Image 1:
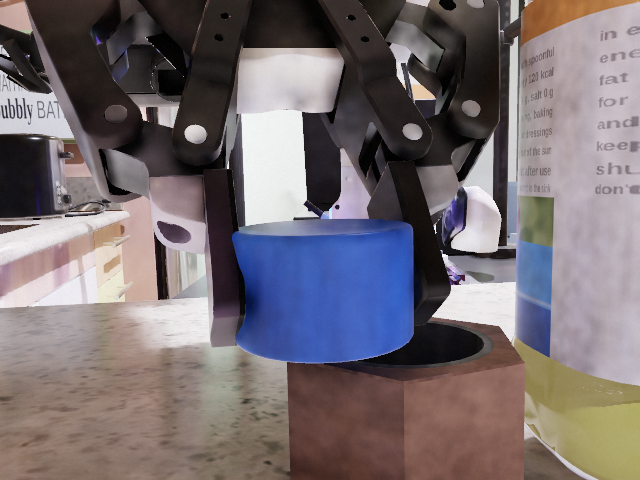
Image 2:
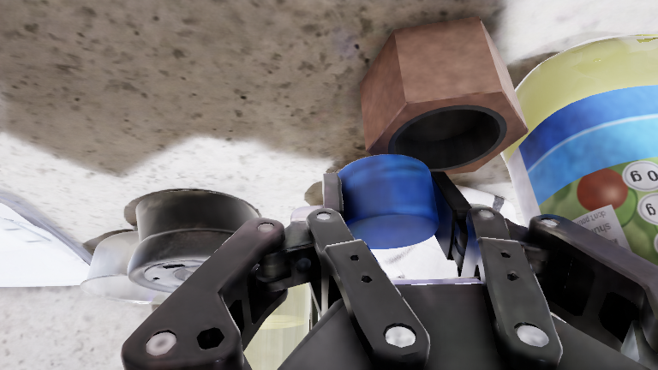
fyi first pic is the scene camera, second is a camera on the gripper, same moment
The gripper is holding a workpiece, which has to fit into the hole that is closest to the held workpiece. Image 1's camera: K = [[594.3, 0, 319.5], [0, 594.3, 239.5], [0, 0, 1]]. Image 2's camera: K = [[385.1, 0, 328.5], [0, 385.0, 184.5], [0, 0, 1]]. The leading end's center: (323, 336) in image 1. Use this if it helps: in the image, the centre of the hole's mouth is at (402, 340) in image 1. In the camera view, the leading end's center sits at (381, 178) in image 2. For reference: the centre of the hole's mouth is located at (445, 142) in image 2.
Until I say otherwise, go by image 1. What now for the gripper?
Move the workpiece 19.7 mm right and 22.7 mm to the far side. Then guide it straight in.
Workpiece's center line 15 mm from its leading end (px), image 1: (321, 273)
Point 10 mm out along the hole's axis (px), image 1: (401, 304)
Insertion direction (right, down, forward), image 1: [0.02, 0.99, 0.11]
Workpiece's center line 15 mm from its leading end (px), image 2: (384, 209)
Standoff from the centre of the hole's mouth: 7.4 mm
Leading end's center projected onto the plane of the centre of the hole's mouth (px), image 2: (380, 164)
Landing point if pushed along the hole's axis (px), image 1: (324, 366)
